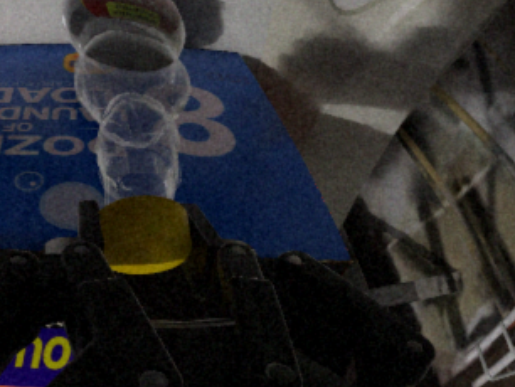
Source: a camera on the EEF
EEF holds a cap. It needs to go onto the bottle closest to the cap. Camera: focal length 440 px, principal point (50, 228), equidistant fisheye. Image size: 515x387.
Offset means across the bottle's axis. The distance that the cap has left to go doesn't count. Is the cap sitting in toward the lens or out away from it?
in
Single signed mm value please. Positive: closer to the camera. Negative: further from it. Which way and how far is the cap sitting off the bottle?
3
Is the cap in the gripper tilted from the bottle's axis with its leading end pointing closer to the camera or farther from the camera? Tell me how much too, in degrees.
Closer, 14°
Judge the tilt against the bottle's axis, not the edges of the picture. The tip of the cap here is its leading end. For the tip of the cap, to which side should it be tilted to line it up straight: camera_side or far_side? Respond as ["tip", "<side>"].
["tip", "far_side"]
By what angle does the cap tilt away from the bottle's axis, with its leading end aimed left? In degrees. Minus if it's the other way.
1
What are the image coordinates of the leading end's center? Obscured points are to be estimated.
(140, 219)
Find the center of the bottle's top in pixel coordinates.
(139, 197)
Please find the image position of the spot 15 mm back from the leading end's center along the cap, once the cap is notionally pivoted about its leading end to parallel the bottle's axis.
(143, 250)
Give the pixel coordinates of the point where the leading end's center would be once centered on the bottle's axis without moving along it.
(142, 225)
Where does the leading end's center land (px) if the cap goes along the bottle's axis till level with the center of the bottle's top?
(138, 192)
